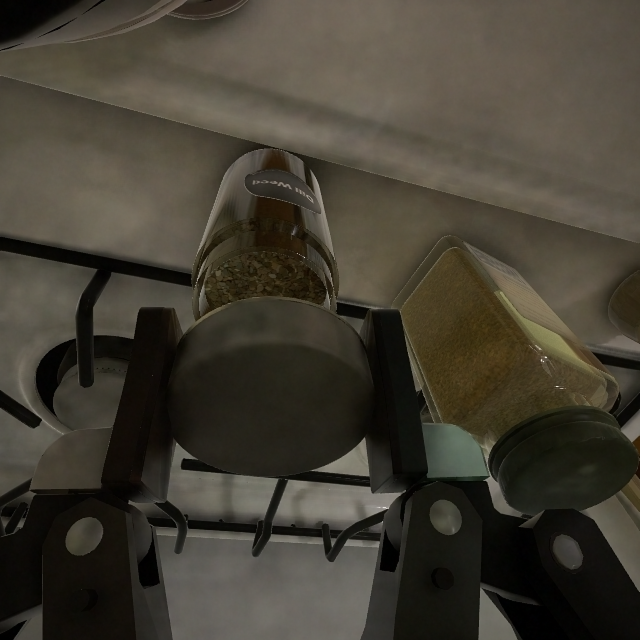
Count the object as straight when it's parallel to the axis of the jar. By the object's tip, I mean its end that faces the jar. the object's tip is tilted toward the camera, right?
yes
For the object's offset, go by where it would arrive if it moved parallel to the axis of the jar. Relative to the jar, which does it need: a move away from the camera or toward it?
toward
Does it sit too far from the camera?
Yes.
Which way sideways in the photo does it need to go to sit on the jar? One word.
left
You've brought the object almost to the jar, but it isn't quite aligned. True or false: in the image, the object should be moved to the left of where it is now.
True
